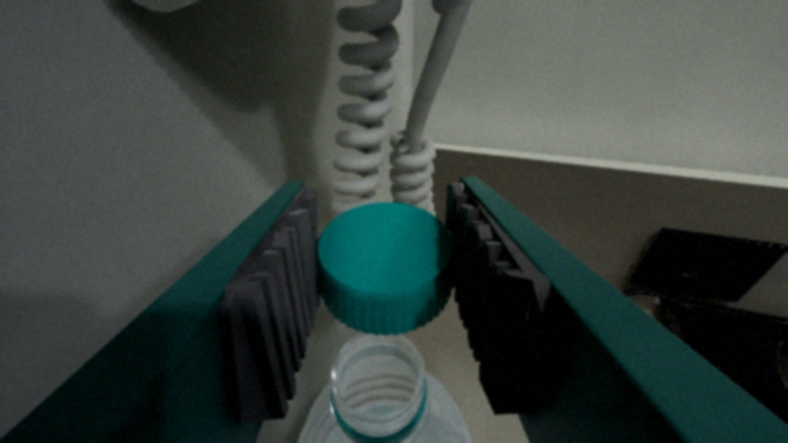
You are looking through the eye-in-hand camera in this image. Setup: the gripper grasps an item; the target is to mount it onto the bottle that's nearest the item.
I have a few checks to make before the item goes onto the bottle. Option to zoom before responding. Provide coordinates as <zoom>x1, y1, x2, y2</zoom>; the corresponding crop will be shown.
<zoom>230, 153, 520, 443</zoom>
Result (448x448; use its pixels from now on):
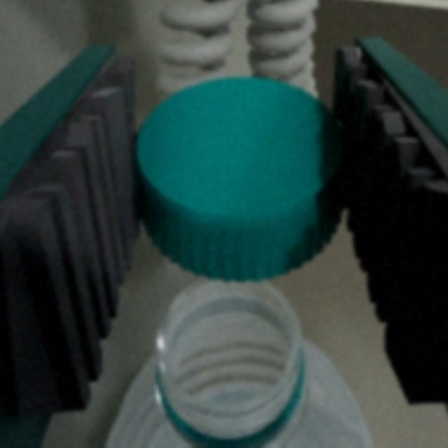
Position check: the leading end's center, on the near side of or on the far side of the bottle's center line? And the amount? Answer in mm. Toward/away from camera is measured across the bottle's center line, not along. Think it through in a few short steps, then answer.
Leading end at x=241, y=192, bottle at x=228, y=334
Gap along the axis ≈ 33.3 mm
Pushed straight on, it lands at x=246, y=307
Its miss has a component of 24.9 px to the far side
Scale that way ≈ 4.88 px/mm
Offset = 24.9 / 4.88 = 5.1 mm
Answer: 5.1 mm to the far side
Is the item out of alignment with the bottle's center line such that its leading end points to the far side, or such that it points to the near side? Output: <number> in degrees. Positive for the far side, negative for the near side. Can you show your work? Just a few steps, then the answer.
If it were straight, the item would be seen about 43° from end-on
It's seen about 42° from end-on
Its top leans 43 - 42 = 1° to the near side, so its leading end points to the far side
Answer: 1
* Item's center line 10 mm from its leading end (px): x=240, y=145
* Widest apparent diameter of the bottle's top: 150 px
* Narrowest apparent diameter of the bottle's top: 142 px
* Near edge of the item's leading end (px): x=249, y=282
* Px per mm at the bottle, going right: 5.3
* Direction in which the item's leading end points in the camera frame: [0.00, 0.78, 0.62]
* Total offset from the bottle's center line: 6.4 mm
